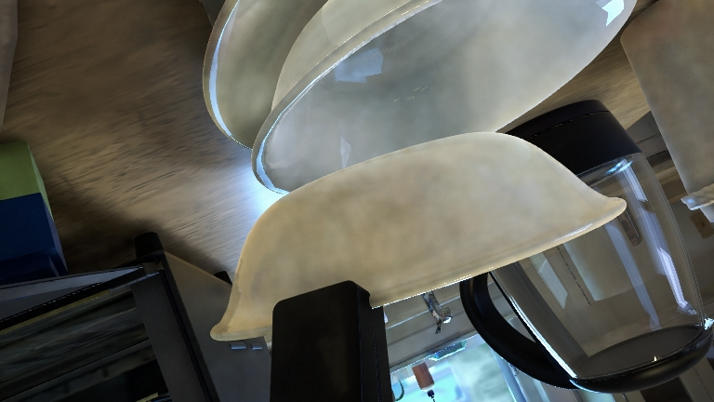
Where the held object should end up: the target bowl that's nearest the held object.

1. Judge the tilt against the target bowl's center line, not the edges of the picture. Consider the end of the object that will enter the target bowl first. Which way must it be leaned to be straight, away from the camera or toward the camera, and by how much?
Away from the camera, 9°
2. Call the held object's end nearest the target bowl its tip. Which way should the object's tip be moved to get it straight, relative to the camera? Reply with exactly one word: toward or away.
away
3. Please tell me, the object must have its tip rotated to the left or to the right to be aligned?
To the left.
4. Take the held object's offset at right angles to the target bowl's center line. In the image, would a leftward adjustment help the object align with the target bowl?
No
